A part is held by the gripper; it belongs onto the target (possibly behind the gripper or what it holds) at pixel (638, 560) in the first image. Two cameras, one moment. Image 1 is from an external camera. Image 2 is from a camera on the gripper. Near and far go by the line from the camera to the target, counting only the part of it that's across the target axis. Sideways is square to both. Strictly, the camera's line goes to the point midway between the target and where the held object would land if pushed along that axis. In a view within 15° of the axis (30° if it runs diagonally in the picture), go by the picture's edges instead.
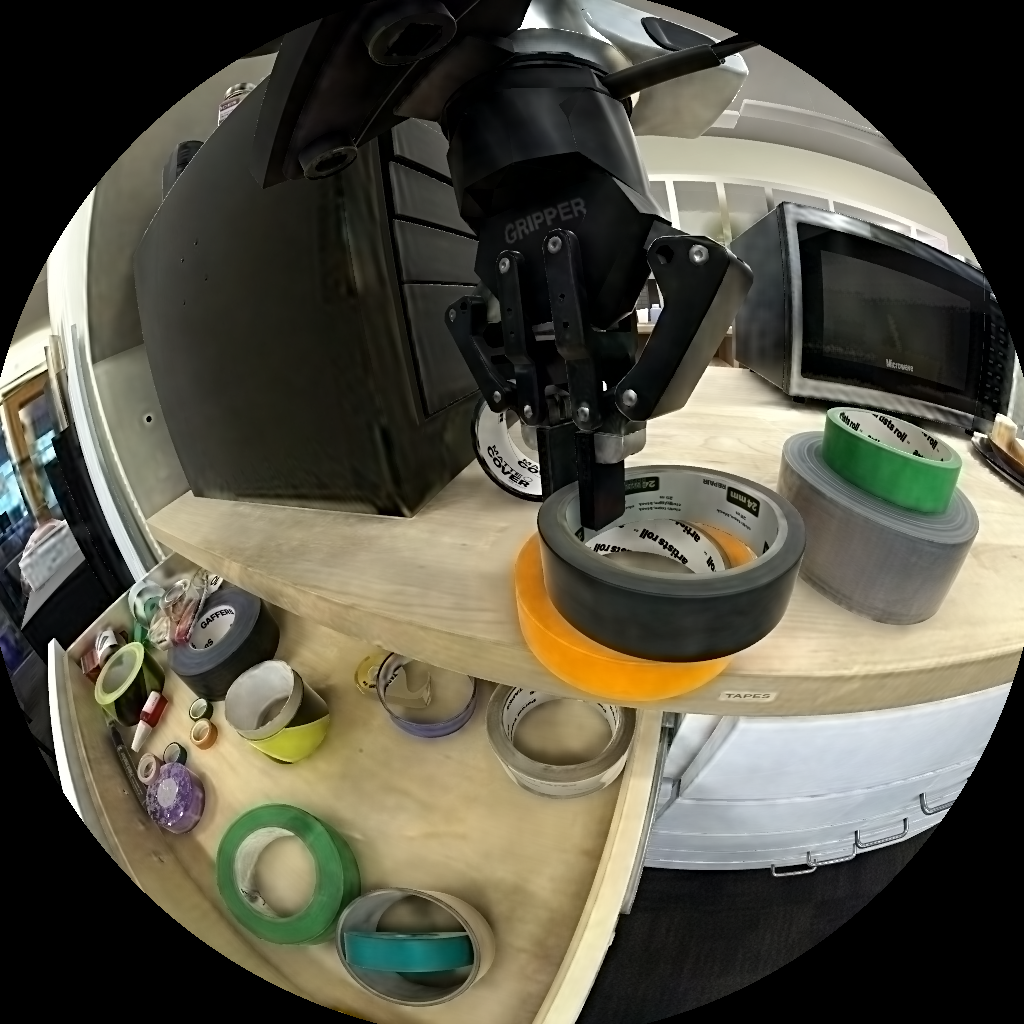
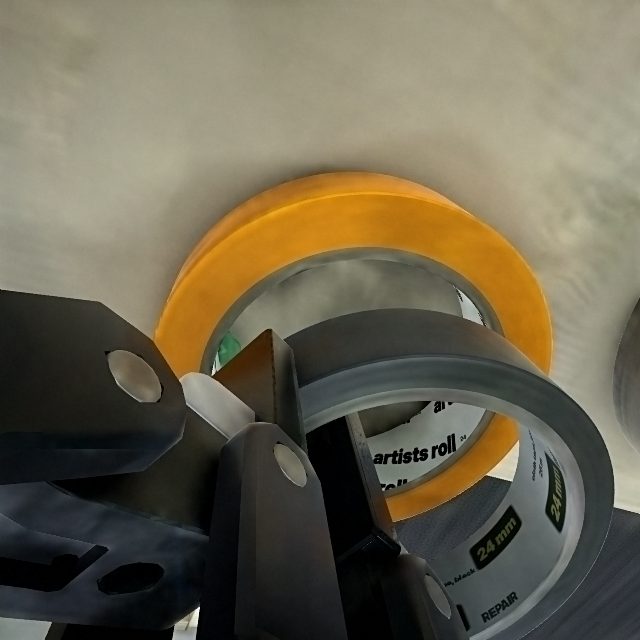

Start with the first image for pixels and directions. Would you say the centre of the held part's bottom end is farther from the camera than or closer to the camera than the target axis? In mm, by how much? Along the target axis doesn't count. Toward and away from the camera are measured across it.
Closer, 14 mm

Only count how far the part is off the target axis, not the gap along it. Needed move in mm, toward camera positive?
-14 mm

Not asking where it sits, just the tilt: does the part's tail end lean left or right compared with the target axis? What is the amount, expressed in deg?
Left, 2°

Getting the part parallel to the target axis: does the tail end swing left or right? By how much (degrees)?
Right, 2°

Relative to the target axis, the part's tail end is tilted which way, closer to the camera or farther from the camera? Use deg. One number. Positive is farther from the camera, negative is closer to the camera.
5

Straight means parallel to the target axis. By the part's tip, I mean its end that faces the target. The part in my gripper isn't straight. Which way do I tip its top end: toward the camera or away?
Toward the camera.
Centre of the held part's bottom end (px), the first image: (669, 567)
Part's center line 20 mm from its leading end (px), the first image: (672, 519)
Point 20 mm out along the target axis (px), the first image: (641, 519)
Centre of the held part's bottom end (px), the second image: (380, 472)
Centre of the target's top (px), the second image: (356, 397)
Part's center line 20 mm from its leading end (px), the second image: (399, 534)
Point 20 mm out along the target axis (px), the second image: (370, 452)
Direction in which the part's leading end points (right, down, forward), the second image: [-0.08, -0.38, 0.92]
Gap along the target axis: 9 mm
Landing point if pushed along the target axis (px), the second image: (373, 447)
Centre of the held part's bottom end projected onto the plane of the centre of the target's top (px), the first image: (666, 585)

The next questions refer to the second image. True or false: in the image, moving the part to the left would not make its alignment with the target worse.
True

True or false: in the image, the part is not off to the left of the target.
True
